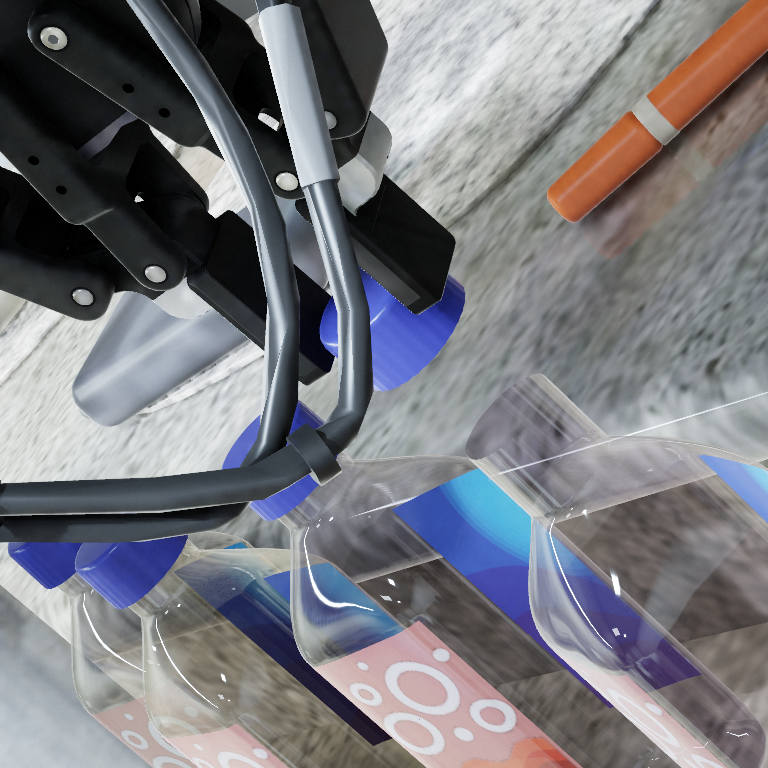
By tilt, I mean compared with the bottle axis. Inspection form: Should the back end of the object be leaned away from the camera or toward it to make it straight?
The back end should be leaned 6° away from the camera.

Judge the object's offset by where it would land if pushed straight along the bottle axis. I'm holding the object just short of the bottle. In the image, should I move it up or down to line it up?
up

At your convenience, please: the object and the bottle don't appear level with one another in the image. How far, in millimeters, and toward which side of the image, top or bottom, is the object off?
Toward the bottom, 0.7 mm

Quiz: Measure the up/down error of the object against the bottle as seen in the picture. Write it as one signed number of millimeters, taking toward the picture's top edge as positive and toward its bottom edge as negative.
-0.7 mm

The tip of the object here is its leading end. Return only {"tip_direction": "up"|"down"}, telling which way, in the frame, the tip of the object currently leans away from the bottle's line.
{"tip_direction": "up"}

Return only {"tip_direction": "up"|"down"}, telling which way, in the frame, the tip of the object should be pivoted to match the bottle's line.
{"tip_direction": "down"}

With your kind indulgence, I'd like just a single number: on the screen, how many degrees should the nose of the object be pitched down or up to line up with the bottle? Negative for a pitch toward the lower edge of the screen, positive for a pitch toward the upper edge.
-3°
